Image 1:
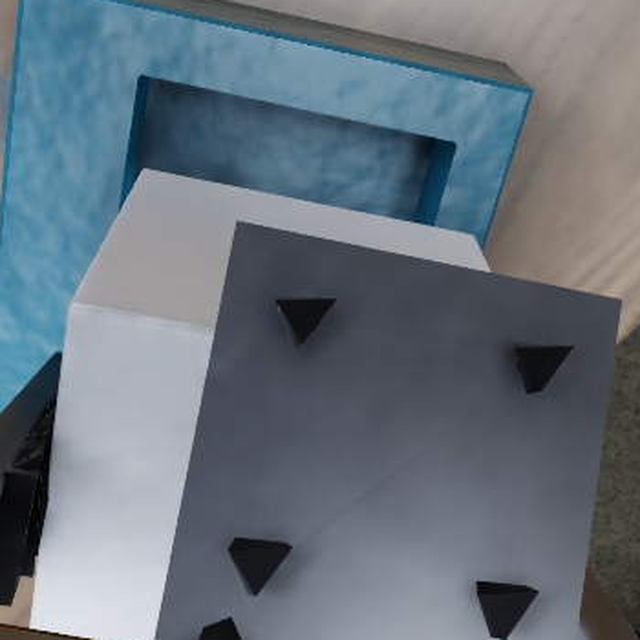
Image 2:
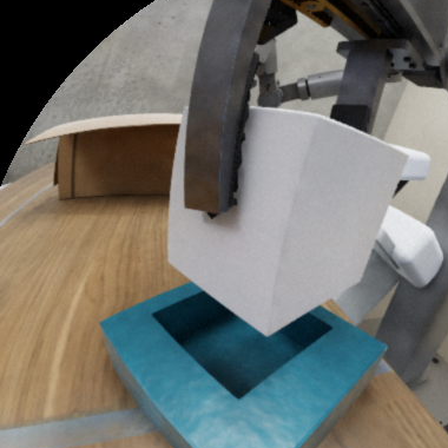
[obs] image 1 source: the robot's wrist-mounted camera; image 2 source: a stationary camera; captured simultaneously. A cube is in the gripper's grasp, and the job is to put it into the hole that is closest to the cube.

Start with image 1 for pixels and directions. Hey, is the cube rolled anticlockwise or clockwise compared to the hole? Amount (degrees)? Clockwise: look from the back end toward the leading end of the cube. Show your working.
Across its leading end, its midline runs from (119, 320) to (431, 379)
Matched to the hole, that would run from (120, 319) to (431, 380)
So it's rolled about 0°
Answer: 0°
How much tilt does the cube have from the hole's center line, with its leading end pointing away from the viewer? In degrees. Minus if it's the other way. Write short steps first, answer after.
If it were straight, the cube would be seen about 26° from end-on
It's seen about 26° from end-on
Its back end leans 26 - 26 = 0°
Answer: 0
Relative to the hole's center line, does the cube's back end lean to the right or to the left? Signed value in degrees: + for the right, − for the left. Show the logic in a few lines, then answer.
Leading end at (277, 350)
10 mm back along its center line: (276, 372)
If it were straight, that would be at (276, 372)
The difference has a component of 0.5 px to the left
At about 5.1 px/mm, that's 0.5 / 5.1 = 0.1 mm
Its back end leans asin(0.1 / 10) = 1° that way, so its leading end points to the right
Answer: -1
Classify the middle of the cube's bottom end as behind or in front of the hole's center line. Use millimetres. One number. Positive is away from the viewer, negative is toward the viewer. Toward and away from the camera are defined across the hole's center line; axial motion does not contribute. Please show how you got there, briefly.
Image 1: leading end at (277, 350), hole at (268, 258)
Image 2: leading end at (266, 270), hole at (242, 320)
Let g be the gap along the axis, d the offset away from image 1's camera, and s the offset to the right in image 1
s ≈ 3.0 mm
In image 1 it looks 18.6 mm out along the axis: 0.36 g + 0.93 d - 0.02 s = 18.6
In image 2 it looks 22.9 mm out along the axis: 0.8 g - 0.36 d + 0.49 s = 22.9
Solving: g = 30.5 mm, d = 8.3 mm
Answer: 8.3
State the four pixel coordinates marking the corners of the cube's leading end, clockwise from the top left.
(142, 166), (475, 233), (393, 507), (100, 454)
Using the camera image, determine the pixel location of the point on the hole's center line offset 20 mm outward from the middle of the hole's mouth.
(265, 292)
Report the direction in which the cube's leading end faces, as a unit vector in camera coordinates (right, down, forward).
[0.01, -0.42, 0.91]
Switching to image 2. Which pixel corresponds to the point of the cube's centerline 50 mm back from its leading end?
(291, 157)
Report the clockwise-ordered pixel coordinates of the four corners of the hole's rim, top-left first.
(151, 314), (247, 274), (333, 327), (238, 400)
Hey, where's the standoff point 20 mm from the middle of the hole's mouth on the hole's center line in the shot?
(245, 286)
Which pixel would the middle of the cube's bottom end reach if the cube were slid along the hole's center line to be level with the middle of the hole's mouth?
(258, 324)
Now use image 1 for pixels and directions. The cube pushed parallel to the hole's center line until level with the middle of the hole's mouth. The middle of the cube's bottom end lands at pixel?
(279, 291)
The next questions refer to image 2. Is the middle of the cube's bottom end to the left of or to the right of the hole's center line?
right
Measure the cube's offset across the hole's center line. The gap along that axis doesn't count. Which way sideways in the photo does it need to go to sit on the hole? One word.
left
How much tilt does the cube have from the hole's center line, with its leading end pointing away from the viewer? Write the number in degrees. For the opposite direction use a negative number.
0
